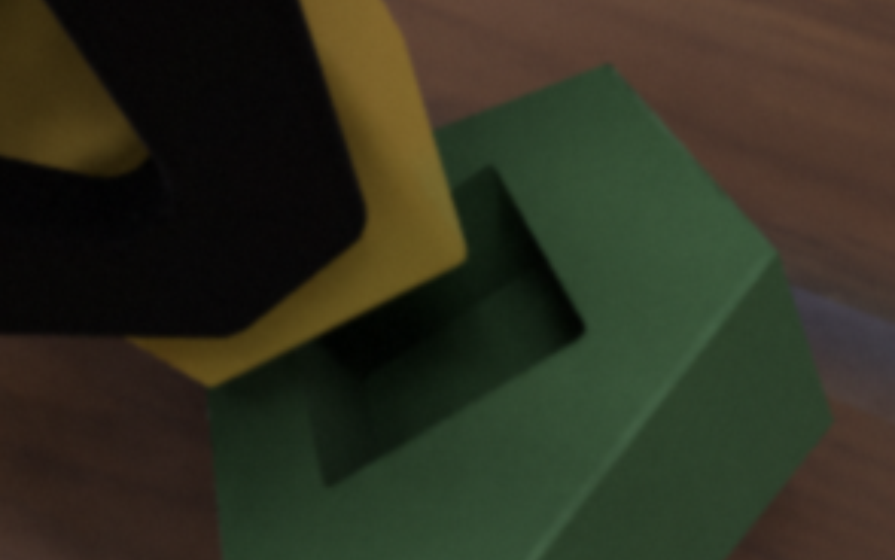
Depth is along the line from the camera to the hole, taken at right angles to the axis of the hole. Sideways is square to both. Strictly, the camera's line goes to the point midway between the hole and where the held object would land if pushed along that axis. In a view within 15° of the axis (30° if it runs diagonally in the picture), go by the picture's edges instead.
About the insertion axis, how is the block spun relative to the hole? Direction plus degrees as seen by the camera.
CW 8°

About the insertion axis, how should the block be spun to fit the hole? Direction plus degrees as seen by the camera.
CCW 8°

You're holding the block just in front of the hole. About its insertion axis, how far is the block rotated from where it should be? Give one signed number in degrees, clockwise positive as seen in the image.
+8°

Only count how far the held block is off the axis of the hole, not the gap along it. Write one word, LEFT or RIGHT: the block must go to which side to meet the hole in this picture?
RIGHT

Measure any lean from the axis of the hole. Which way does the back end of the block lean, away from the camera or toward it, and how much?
Toward the camera, 13 degrees.

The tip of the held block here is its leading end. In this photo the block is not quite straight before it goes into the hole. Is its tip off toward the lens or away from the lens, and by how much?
Away from the lens, 13°

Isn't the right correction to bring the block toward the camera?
Yes

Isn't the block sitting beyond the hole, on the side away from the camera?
Yes
